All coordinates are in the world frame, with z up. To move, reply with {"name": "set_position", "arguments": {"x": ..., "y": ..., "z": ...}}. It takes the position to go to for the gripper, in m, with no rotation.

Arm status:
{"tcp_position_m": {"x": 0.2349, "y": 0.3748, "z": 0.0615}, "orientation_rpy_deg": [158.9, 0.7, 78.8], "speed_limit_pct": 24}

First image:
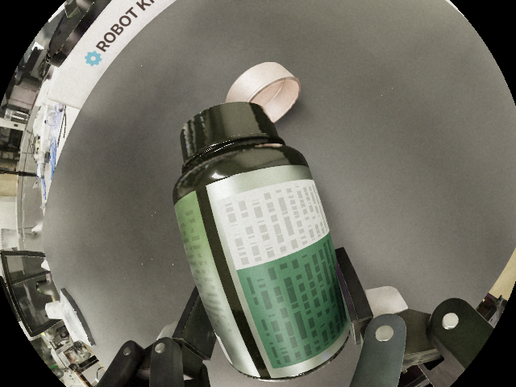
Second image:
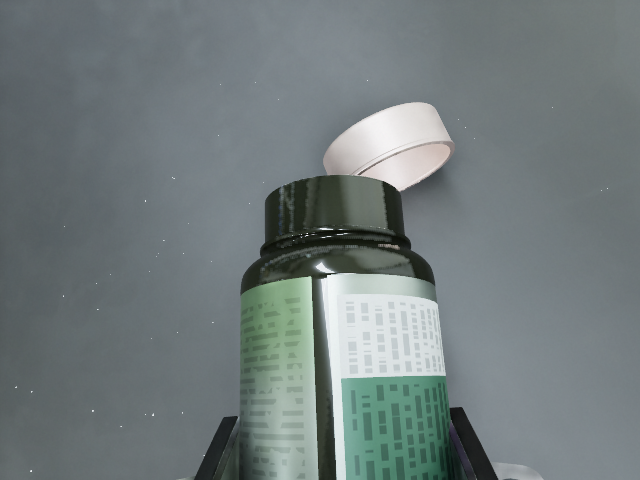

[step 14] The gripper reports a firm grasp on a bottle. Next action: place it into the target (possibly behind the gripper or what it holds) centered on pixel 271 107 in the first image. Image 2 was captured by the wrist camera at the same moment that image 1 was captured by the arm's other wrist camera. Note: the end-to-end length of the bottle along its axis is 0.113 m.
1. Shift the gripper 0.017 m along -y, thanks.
{"name": "set_position", "arguments": {"x": 0.2349, "y": 0.3578, "z": 0.0615}}

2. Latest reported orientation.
[158.9, 0.7, 78.8]
